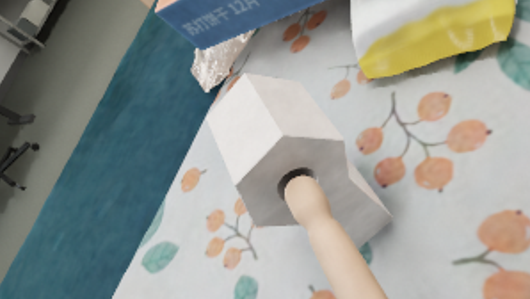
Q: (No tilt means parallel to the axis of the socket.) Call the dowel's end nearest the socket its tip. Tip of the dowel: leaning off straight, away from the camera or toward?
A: Toward
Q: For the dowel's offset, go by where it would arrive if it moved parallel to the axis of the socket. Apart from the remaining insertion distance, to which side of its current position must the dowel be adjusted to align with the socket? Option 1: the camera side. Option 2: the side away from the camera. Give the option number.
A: 2
